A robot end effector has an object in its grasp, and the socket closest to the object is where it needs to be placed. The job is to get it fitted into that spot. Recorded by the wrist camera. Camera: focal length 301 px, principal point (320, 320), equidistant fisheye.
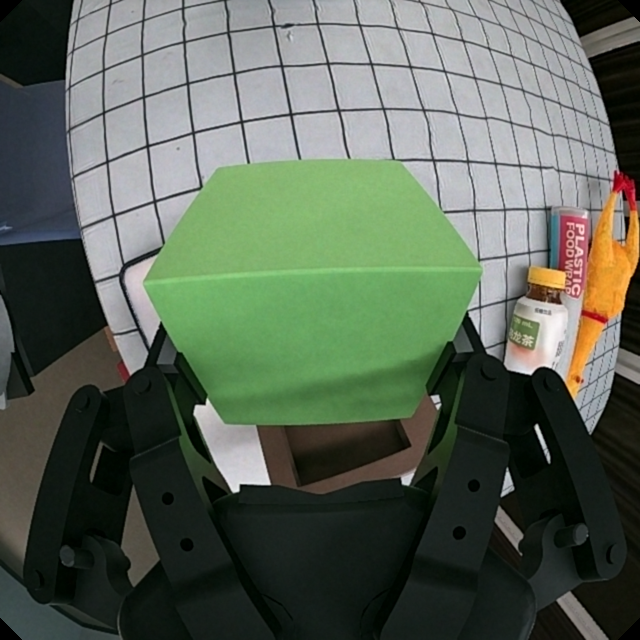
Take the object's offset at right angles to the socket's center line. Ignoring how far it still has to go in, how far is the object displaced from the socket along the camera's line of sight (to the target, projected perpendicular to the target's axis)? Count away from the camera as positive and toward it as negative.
+3.9 mm
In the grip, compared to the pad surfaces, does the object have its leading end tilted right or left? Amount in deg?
0°
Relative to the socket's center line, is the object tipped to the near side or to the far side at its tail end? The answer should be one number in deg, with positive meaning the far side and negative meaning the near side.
4
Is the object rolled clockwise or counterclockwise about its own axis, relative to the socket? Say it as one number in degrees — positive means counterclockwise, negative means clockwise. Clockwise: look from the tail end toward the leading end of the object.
-15
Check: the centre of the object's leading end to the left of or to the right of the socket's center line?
Left
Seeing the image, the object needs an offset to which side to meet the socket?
The right
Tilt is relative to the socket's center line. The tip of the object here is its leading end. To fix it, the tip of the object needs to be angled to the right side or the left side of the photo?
It needs to be angled to the right side.
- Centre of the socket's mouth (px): (336, 416)
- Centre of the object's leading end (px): (315, 349)
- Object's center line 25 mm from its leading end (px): (313, 308)
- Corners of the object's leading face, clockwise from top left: (244, 297), (381, 291), (412, 417), (224, 425)
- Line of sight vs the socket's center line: 19°
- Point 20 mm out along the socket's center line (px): (333, 405)
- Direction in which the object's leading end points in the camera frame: [0.01, 0.68, 0.74]
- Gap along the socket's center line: 79.5 mm
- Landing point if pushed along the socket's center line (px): (331, 412)
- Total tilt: 8°
